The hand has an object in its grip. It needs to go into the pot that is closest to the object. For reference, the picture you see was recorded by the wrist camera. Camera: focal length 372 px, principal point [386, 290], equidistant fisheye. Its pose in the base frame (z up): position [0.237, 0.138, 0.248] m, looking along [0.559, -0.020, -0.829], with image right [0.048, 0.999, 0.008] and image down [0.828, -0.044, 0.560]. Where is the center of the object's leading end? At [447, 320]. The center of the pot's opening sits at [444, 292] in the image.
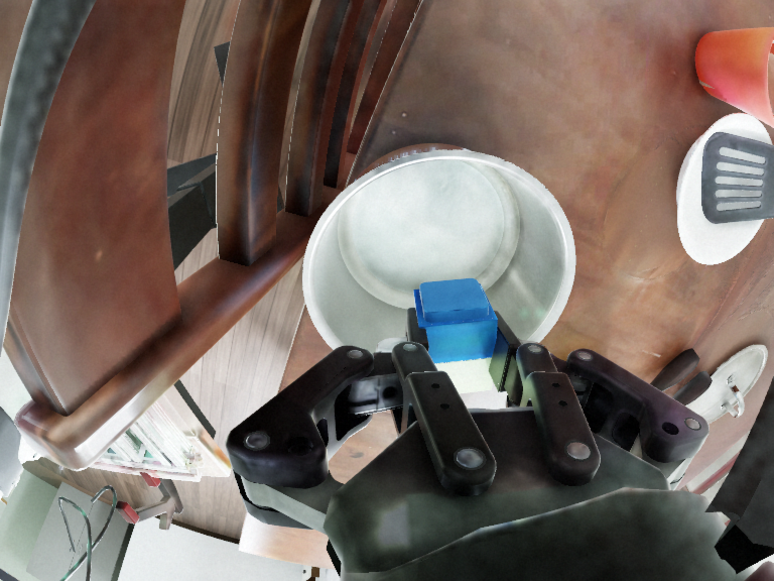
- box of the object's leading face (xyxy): [413, 283, 480, 354]
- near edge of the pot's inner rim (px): [412, 161]
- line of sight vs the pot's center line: 35°
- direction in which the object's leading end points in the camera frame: [-0.01, -0.47, 0.88]
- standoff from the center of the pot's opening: 24.1 mm
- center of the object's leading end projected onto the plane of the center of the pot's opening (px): [441, 293]
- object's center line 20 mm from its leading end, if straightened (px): [453, 348]
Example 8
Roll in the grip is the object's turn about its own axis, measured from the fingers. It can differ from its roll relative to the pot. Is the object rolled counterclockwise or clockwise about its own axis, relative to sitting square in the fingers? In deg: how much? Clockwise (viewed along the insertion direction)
8° counterclockwise
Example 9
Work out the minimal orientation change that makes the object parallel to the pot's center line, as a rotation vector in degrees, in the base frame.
[0, 6, 0]
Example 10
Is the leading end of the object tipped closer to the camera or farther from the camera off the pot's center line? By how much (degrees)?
6° farther
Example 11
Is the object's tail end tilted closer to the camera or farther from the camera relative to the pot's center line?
closer
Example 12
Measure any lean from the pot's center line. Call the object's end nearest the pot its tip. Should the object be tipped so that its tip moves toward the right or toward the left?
Its tip should move toward the right.
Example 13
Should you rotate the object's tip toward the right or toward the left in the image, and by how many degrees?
Toward the right, 2°
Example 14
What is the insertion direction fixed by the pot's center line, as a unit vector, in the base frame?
[0.00, 0.00, -1.00]
